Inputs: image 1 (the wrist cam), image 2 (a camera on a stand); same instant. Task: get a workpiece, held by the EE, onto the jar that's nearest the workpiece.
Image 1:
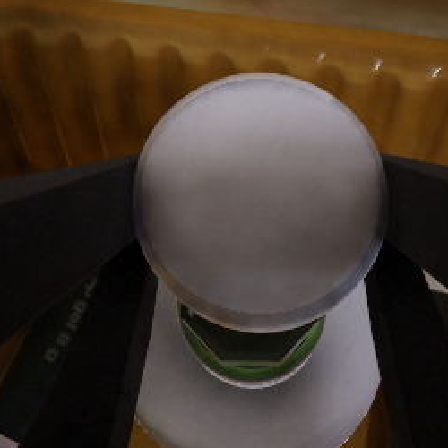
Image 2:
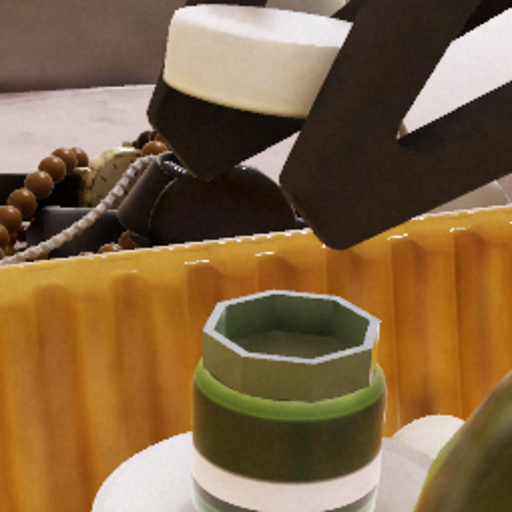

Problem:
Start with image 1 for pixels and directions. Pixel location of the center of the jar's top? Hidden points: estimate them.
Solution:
(250, 288)
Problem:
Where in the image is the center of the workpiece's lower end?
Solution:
(259, 206)
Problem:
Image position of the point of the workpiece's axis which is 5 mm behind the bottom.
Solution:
(259, 196)
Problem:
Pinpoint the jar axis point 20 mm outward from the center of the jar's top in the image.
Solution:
(247, 254)
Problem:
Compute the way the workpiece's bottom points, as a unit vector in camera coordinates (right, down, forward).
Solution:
[0.03, 0.40, 0.92]
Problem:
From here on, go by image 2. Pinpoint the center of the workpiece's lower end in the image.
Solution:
(279, 95)
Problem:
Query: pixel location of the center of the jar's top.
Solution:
(293, 323)
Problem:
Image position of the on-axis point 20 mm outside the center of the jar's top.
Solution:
(297, 194)
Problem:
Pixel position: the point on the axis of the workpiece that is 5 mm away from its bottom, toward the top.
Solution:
(283, 58)
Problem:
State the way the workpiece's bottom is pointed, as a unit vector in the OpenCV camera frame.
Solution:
[-0.13, 0.93, 0.36]
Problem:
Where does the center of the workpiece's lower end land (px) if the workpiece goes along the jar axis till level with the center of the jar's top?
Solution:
(272, 322)
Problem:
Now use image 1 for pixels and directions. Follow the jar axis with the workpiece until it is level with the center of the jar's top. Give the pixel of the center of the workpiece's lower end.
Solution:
(261, 275)
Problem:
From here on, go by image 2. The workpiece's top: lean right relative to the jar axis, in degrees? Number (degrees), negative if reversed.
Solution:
5
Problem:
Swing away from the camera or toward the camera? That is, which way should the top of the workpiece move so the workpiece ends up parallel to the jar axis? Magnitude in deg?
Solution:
Toward, 4°
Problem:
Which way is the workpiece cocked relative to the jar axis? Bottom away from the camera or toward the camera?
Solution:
Toward
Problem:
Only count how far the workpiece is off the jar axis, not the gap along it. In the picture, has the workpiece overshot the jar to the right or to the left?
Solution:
It has overshot to the left.
